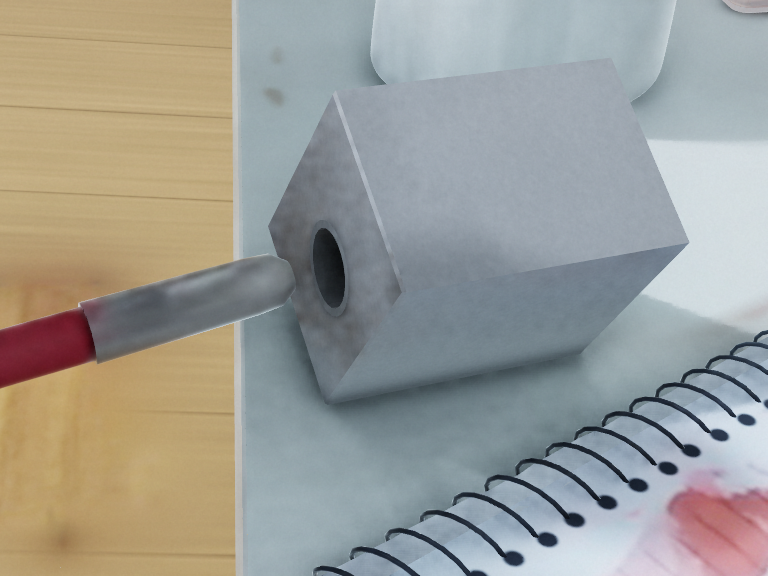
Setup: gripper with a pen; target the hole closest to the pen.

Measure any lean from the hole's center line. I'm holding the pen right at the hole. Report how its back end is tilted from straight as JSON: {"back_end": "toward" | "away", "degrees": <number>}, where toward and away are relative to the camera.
{"back_end": "away", "degrees": 5}
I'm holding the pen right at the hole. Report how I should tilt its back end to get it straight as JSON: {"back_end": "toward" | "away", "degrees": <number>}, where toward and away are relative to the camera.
{"back_end": "toward", "degrees": 5}
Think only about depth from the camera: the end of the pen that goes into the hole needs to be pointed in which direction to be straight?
Away from the camera
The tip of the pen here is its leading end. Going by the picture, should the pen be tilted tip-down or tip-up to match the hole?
tip-down
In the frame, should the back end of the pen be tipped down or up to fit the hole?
up
